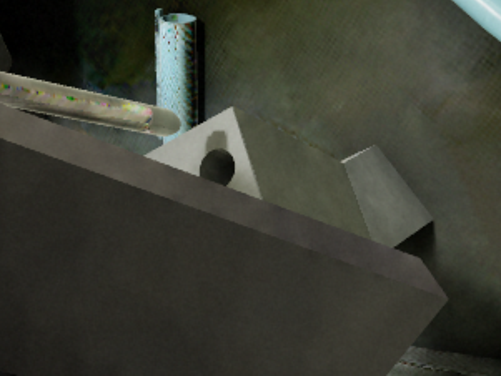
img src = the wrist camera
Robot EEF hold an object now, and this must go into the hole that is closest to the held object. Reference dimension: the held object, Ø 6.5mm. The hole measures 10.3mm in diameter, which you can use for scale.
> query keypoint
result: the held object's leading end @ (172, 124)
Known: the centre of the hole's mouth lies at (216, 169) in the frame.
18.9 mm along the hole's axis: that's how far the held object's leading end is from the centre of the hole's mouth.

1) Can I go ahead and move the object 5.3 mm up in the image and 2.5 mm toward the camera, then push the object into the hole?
No. That move goes the wrong way. Tilt the object's tail end 8° up in the image and 5° away from the camera, pivoting on its leading end. Shift the object 5.3 mm down in the image and 2.5 mm toward the camera. Then push it straight in.
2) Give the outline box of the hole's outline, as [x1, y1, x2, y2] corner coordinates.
[199, 148, 235, 190]
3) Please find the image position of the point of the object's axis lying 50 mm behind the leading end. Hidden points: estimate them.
(31, 94)
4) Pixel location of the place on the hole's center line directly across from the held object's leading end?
(171, 148)
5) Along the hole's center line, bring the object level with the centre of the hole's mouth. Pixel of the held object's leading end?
(218, 145)
